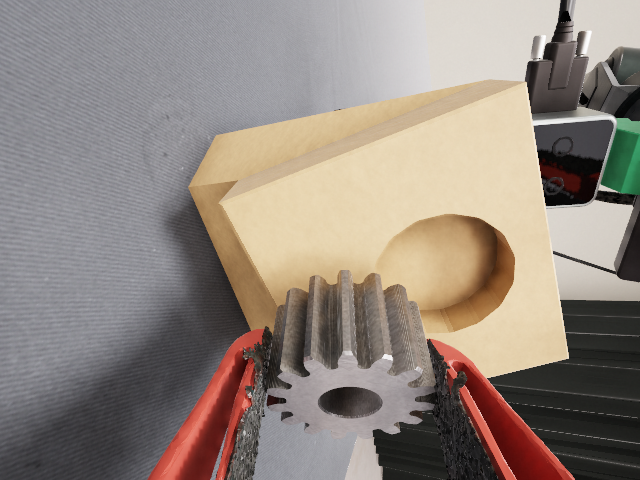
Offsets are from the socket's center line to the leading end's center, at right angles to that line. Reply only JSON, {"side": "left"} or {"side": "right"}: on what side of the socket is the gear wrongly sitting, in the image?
{"side": "left"}
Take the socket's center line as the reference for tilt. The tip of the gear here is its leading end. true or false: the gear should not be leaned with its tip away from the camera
false
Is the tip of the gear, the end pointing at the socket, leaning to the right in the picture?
Yes
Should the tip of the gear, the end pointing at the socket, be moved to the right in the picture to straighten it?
No
